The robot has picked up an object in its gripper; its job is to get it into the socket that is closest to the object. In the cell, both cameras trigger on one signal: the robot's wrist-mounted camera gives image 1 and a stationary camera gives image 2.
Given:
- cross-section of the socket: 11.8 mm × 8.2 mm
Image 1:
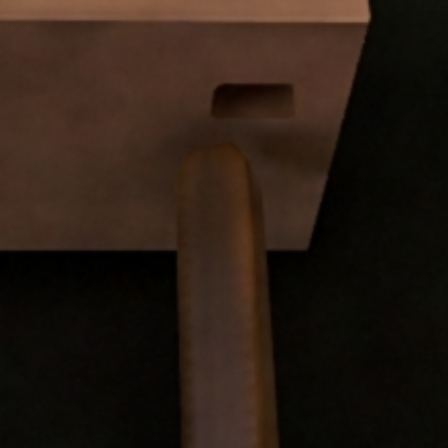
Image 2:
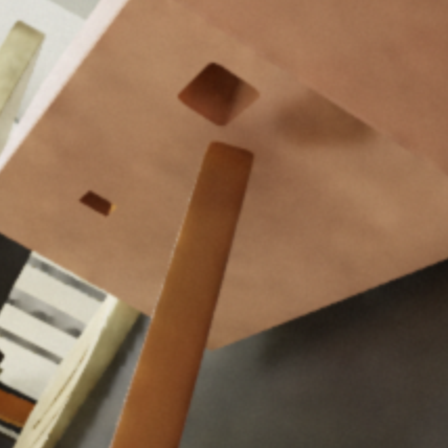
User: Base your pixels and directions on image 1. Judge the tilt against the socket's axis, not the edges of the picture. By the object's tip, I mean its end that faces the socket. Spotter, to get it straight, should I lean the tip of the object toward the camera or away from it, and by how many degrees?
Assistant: Away from the camera, 5°
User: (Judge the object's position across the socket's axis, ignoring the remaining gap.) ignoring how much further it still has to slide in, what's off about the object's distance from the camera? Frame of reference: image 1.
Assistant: it's too far
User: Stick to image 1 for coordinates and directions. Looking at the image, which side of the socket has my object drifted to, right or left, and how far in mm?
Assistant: Left, 5.6 mm
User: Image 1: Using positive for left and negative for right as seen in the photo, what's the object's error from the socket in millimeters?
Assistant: +5.6 mm
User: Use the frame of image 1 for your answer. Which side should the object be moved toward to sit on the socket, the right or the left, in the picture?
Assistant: right
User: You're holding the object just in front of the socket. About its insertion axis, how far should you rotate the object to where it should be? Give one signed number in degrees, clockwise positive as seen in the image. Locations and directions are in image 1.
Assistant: +23°
